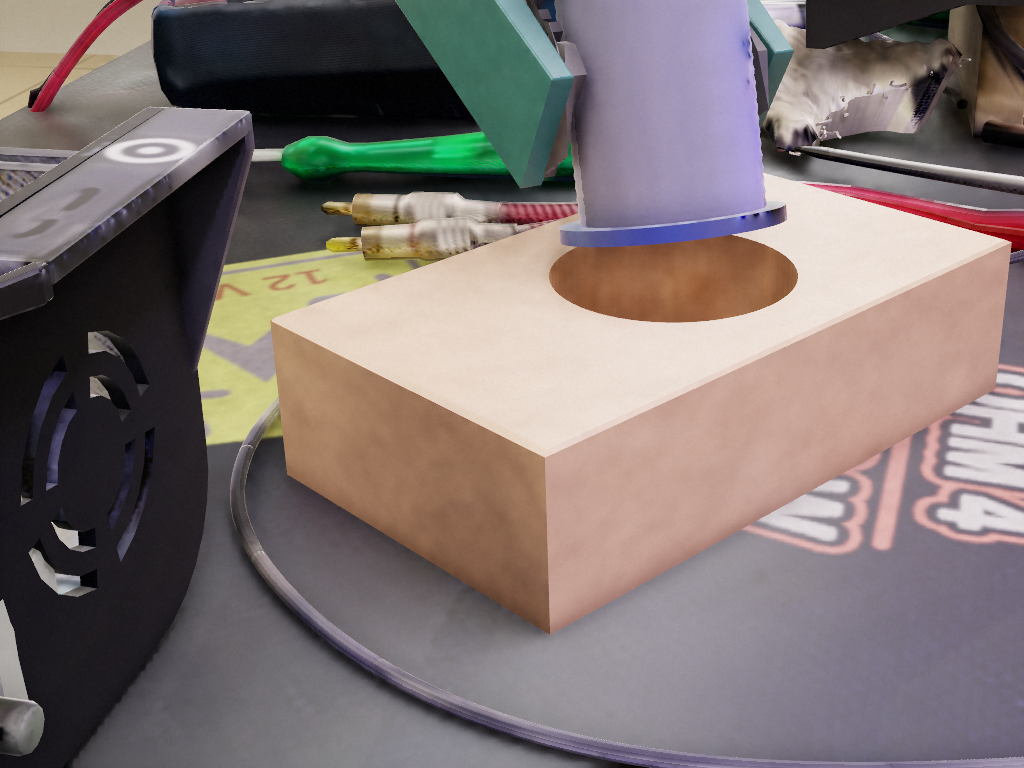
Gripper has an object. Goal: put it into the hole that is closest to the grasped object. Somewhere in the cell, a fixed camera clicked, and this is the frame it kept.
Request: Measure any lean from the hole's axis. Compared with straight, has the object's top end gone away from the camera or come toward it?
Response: Away
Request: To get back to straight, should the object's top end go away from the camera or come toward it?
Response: Toward
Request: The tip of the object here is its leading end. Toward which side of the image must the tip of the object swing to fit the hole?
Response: Left
